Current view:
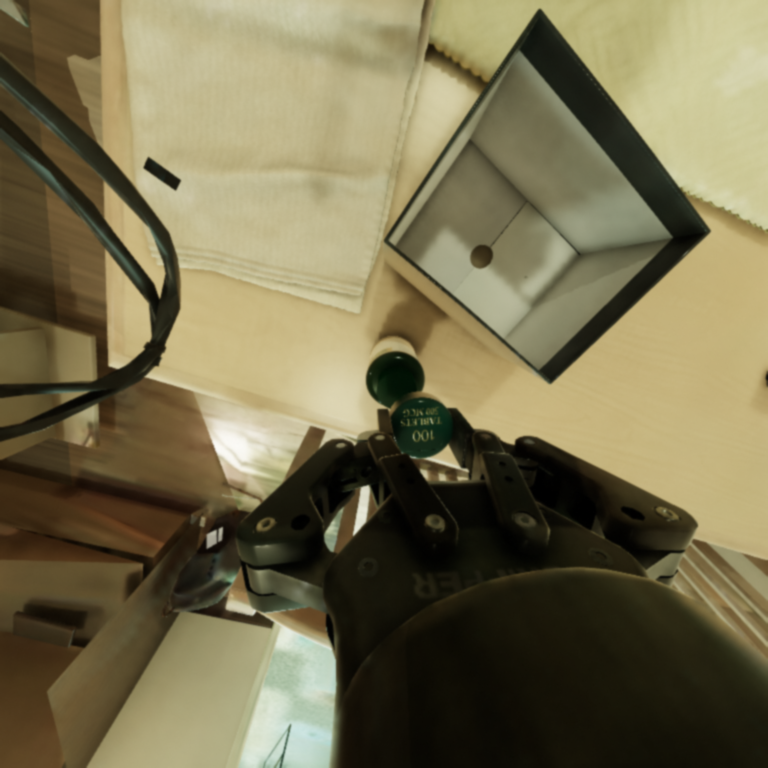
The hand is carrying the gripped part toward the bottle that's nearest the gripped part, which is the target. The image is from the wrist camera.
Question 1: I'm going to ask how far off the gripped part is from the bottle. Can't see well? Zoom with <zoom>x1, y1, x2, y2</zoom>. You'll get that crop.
<zoom>350, 370, 460, 480</zoom>
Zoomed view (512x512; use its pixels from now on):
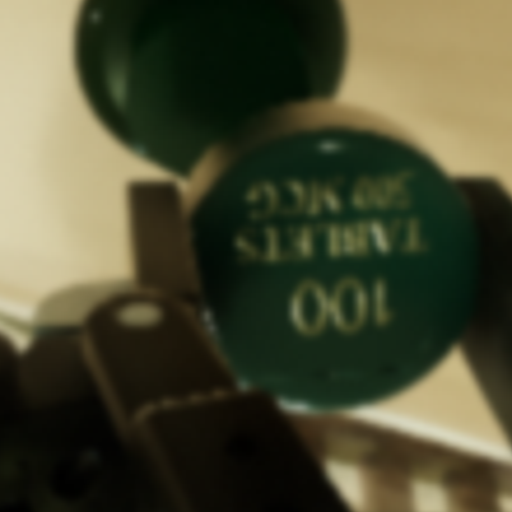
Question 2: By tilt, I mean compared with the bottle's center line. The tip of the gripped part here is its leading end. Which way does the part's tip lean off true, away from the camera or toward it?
Away
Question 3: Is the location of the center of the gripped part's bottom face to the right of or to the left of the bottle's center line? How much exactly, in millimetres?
Right, 10.5 mm
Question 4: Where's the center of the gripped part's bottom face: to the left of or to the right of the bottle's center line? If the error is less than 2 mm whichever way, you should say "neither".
Right
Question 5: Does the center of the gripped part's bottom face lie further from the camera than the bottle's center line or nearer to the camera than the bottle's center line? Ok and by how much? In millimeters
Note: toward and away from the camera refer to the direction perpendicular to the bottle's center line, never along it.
Further, 9.6 mm
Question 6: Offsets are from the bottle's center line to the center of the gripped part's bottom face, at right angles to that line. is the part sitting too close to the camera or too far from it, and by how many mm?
too far from the camera, 9.6 mm
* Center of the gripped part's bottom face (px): (314, 234)
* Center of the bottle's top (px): (217, 100)
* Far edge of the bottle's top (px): (235, 184)
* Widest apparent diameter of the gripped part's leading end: 281 px
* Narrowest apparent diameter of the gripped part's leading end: 259 px
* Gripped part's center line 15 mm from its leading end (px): (331, 279)
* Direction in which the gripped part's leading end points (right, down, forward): [-0.02, -0.25, 0.97]
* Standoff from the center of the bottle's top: 32.2 mm
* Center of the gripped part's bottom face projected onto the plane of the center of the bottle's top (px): (290, 141)
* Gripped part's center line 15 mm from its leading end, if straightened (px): (329, 290)
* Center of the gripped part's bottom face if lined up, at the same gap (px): (228, 187)
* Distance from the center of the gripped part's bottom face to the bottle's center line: 14.2 mm
